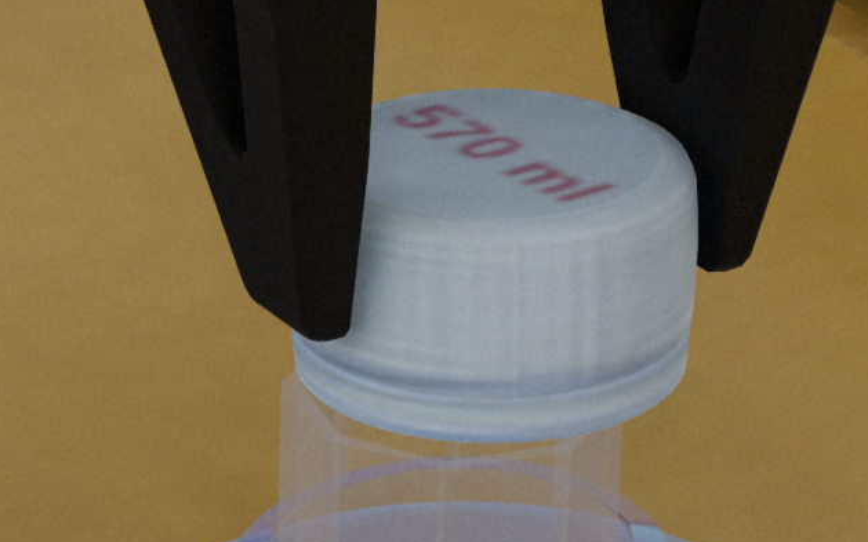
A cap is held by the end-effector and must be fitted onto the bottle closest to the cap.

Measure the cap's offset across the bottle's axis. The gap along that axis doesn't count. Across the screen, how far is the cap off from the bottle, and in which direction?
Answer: 3 mm to the right
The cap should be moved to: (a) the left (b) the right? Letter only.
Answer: a
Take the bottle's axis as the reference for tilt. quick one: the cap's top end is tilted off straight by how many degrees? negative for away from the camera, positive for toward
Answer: -4°
